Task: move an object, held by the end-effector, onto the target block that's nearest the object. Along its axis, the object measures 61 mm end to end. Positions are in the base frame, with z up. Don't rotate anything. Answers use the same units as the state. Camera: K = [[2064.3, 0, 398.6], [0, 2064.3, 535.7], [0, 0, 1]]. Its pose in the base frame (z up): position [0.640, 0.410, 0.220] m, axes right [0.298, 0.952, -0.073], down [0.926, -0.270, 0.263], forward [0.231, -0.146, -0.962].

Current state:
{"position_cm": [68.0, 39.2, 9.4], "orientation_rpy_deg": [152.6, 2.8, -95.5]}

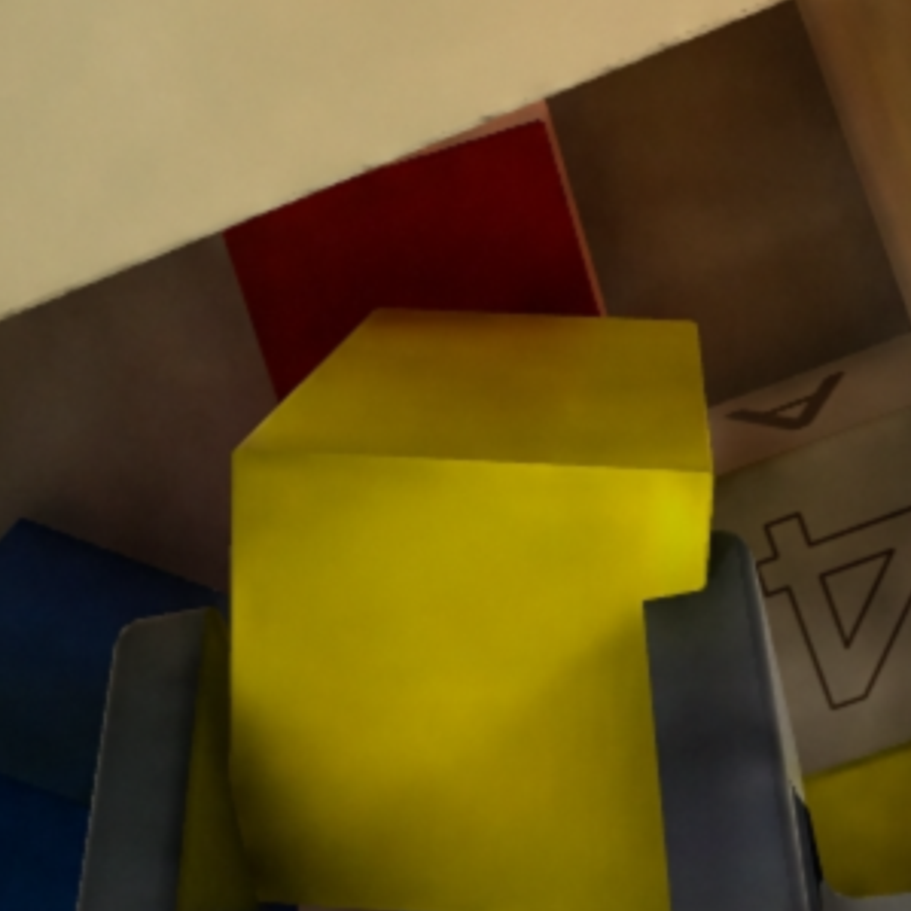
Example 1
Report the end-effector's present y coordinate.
39.2
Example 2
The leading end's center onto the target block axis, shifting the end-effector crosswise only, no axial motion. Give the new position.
[67.9, 38.8, 9.4]
